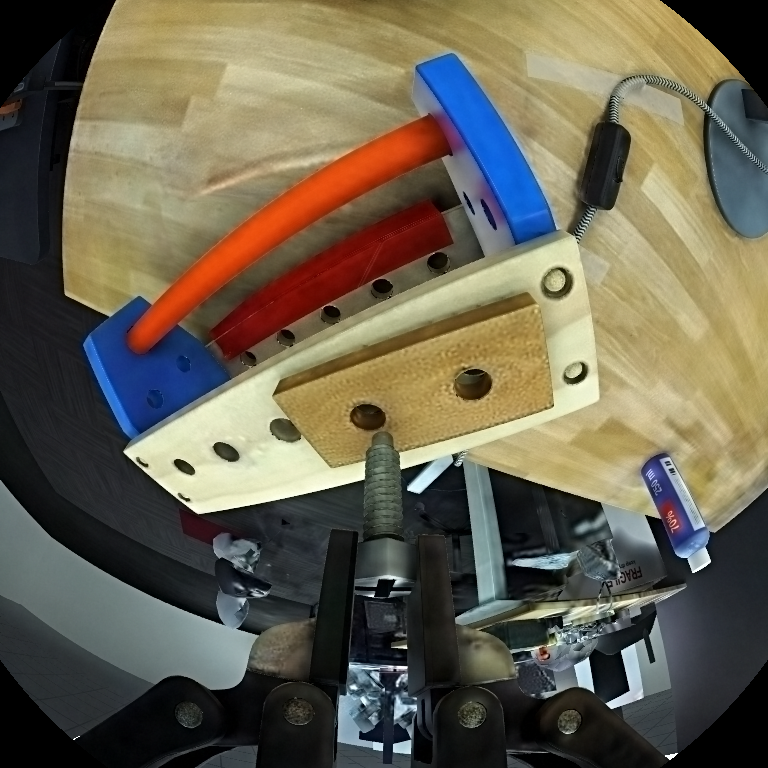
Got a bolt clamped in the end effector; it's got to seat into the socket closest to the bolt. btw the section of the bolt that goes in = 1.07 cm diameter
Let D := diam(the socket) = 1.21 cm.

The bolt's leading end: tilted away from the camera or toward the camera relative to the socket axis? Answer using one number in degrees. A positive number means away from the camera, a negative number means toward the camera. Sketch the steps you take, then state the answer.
If it were straight, the bolt would be seen about 47° from end-on
It's seen about 47° from end-on
Its rear end leans 47 - 47 = 0°
Answer: 0

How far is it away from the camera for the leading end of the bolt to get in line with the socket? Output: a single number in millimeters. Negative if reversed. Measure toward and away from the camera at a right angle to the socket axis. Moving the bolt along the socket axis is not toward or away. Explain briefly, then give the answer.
Leading end at (382, 438), socket at (367, 418)
Gap along the axis ≈ 4.6 mm
Pushed straight in, it lands at (383, 428)
Its miss has a component of 8.8 px away from the camera
Scale that way ≈ 2.07 px/mm
Offset = 8.8 / 2.07 = 4.3 mm
Answer: -4.3

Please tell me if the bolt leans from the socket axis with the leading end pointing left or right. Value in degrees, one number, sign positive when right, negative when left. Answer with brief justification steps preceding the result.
Leading end at (382, 438)
50 mm back along its center line: (383, 584)
If it were straight, that would be at (371, 584)
The difference has a component of 11.8 px right
At about 4.11 px/mm, that's 11.8 / 4.11 = 2.9 mm
Its rear end leans asin(2.9 / 50) = 3° that way, so its leading end points left
Answer: -3

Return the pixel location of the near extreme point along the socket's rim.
(368, 404)

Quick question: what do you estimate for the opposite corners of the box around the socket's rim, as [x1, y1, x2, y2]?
[349, 404, 385, 430]

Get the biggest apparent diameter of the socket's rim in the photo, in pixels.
36 px

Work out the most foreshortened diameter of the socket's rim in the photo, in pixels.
26 px

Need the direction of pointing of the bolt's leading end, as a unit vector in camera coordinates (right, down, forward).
[-0.01, -0.61, 0.79]

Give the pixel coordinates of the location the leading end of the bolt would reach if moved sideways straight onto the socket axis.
(366, 427)
